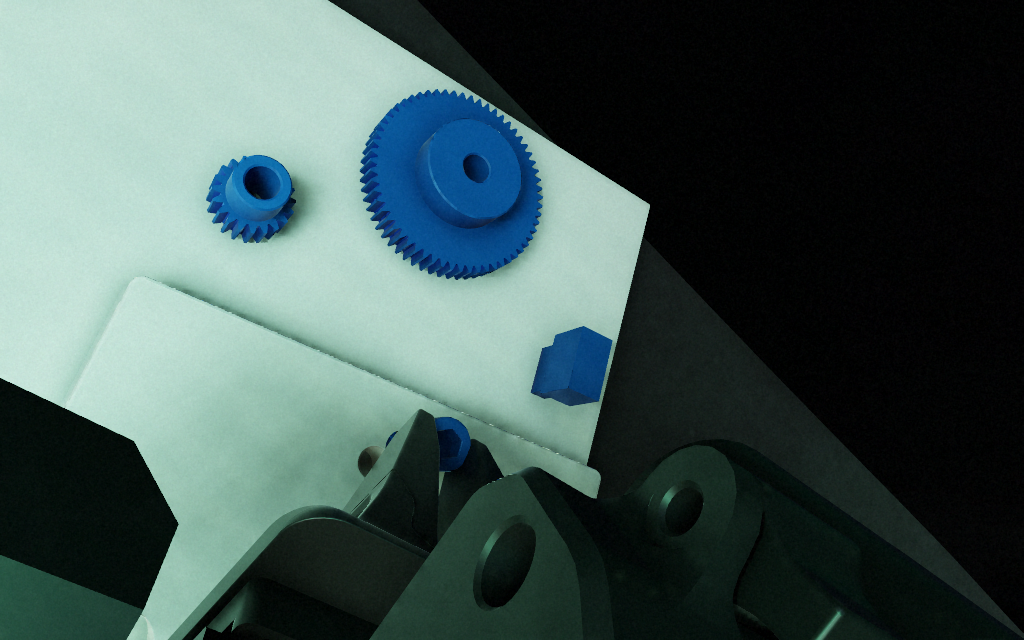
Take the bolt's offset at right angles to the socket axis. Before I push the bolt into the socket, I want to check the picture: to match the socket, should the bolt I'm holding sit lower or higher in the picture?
lower
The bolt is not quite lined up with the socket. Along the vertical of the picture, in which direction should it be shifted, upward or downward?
Downward
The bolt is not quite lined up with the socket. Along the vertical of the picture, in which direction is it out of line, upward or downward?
Upward
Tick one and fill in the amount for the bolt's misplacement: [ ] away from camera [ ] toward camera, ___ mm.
Away from camera, 2.6 mm
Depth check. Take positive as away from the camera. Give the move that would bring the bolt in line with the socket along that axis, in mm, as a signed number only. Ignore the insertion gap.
-2.6
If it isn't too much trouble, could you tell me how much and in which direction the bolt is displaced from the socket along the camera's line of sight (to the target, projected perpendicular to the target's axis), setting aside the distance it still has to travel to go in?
2.6 mm away from the camera
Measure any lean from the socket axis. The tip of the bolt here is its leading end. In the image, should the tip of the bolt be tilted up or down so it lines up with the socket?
down
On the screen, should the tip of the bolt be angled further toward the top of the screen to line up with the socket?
No
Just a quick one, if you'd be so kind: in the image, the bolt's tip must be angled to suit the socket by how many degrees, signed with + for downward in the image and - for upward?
+1.8°
